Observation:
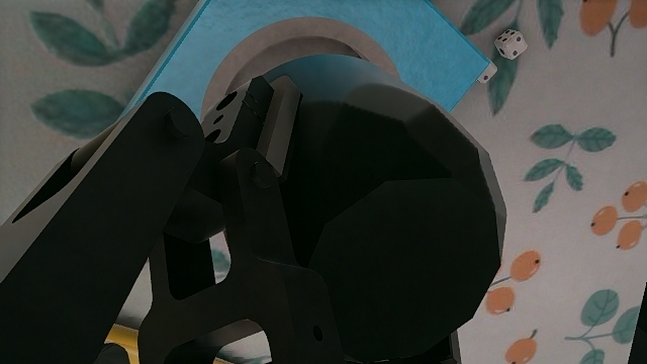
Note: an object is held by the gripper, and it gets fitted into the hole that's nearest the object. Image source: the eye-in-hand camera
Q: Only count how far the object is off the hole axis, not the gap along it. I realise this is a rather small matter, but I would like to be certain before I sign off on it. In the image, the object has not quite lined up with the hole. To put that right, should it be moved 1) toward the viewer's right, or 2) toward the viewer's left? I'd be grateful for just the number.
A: 1

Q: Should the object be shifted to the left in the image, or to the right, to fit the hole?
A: It should be shifted to the right.

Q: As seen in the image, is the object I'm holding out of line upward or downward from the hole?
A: upward
